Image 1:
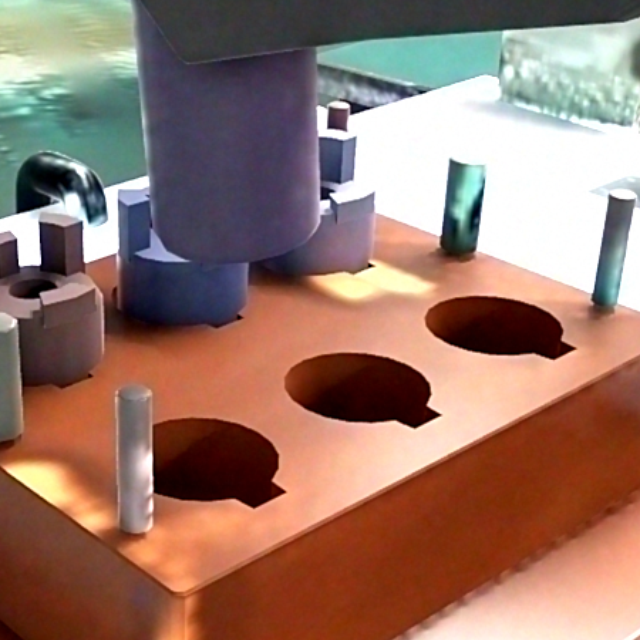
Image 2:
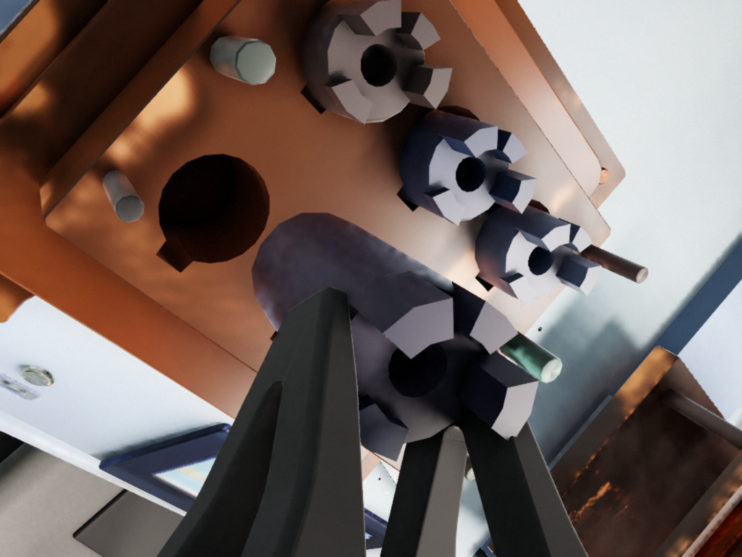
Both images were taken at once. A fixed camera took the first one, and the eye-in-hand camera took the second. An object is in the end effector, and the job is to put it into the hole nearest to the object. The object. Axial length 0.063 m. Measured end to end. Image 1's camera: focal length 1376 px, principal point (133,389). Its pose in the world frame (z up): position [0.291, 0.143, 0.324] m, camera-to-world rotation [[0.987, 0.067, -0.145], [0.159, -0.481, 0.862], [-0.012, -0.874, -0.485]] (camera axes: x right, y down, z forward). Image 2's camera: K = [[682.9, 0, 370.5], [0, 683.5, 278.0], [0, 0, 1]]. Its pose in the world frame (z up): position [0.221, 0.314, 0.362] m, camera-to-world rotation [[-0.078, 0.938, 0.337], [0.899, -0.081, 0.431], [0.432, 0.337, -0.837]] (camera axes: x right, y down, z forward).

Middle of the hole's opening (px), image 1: (207,461)
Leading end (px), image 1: (236,228)
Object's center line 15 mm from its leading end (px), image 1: (231,148)
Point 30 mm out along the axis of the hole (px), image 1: (210,313)
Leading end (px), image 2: (315,274)
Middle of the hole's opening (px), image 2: (211,216)
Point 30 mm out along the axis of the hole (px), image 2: (242,251)
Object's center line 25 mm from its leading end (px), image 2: (354,310)
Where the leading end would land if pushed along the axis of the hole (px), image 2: (260,224)
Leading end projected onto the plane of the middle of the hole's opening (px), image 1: (231,426)
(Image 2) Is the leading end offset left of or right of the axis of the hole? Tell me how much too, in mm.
13.1 mm right
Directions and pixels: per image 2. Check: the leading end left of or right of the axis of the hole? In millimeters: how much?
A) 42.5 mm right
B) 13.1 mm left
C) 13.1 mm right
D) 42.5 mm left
C
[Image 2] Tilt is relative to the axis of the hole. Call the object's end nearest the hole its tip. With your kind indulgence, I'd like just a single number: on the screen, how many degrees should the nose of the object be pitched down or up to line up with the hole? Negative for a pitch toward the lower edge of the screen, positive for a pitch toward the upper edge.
+4°
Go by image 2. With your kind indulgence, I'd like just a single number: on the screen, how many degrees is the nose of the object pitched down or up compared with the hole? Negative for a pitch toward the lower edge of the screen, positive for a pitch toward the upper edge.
-4°
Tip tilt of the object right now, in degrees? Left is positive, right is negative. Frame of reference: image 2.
-4°
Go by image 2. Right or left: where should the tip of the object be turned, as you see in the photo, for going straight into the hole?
left
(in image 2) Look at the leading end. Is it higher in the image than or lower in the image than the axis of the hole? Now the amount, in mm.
4.1 mm lower
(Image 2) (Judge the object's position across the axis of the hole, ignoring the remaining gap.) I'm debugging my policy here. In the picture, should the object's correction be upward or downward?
Upward
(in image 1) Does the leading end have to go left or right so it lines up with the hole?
Left
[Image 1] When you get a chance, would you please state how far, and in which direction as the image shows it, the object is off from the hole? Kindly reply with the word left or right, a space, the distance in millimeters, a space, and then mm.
right 4.2 mm
